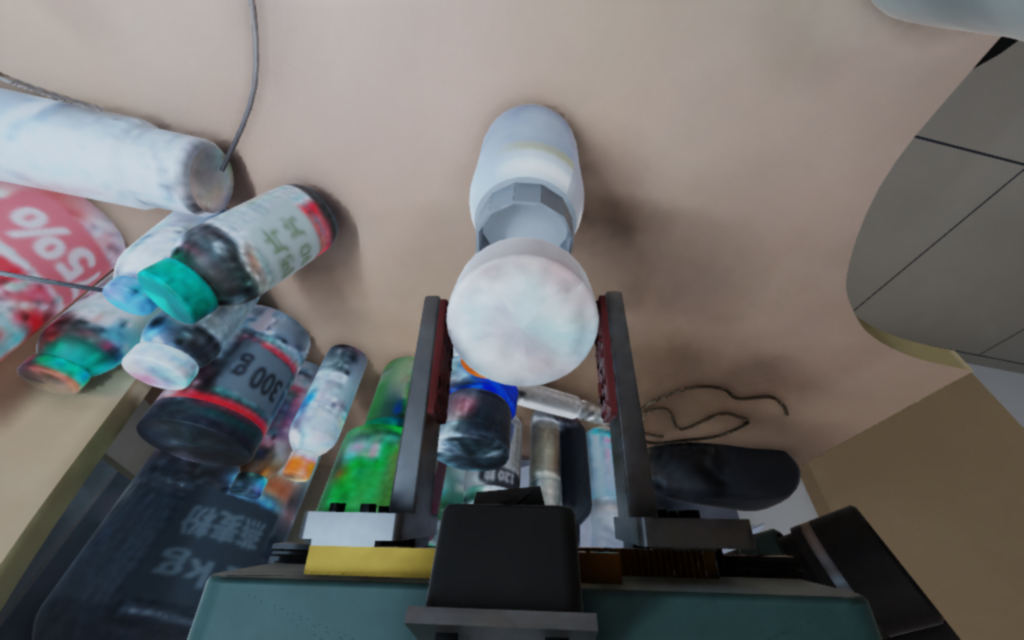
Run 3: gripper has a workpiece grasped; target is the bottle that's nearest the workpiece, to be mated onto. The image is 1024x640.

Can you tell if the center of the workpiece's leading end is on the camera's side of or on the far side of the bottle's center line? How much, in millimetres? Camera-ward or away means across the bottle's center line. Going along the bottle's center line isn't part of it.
3 mm to the camera's side

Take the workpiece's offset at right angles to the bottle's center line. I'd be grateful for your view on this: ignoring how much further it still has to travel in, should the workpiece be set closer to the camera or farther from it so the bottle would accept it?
farther

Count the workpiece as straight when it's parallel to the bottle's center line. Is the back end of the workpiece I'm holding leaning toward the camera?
Yes.

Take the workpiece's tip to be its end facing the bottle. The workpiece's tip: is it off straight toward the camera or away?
Away, by 17°.
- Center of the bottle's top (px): (523, 245)
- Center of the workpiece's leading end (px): (523, 301)
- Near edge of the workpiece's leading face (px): (526, 235)
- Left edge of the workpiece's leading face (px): (455, 298)
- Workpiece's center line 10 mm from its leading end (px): (522, 314)
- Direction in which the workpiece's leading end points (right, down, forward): [0.05, -0.49, 0.87]
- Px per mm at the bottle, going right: 2.2
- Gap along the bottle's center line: 40 mm
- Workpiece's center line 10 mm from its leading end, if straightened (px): (522, 320)
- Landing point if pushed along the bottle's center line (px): (526, 240)
